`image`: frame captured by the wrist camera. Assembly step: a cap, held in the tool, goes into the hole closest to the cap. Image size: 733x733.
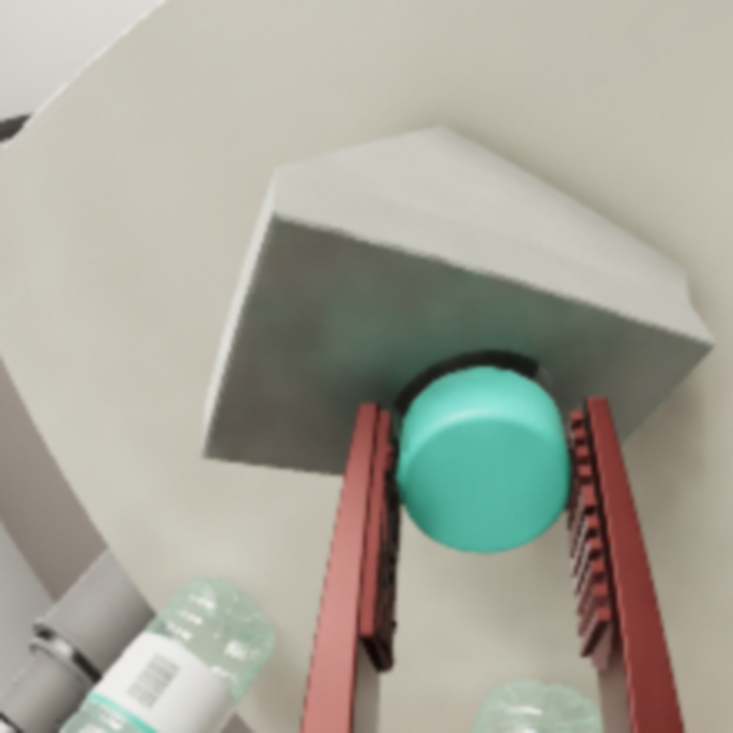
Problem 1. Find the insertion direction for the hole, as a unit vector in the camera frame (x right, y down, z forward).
[-0.22, -0.73, 0.65]

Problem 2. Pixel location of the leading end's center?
[482, 442]

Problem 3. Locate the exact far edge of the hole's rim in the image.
[486, 454]

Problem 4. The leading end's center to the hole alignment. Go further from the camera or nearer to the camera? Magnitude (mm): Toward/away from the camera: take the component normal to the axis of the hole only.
Further, 0.5 mm

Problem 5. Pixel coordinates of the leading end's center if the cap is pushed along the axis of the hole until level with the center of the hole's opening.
[473, 408]

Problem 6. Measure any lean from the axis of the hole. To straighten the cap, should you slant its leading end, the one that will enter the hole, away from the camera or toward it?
toward

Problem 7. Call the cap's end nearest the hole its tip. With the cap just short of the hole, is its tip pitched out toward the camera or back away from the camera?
Back away from the camera

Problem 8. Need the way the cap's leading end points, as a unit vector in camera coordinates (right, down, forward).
[-0.01, -0.42, 0.91]

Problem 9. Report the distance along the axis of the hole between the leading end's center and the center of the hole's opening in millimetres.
9.1 mm

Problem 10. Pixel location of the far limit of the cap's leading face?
[497, 506]

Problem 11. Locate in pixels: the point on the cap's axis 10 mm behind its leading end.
[484, 468]

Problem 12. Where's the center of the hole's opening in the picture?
[473, 410]

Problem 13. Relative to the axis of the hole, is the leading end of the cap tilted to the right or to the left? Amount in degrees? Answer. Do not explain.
Right, 7 degrees

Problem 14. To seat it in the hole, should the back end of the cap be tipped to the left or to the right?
right

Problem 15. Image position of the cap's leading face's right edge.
[562, 423]

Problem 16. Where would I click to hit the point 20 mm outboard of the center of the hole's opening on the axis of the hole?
[496, 487]
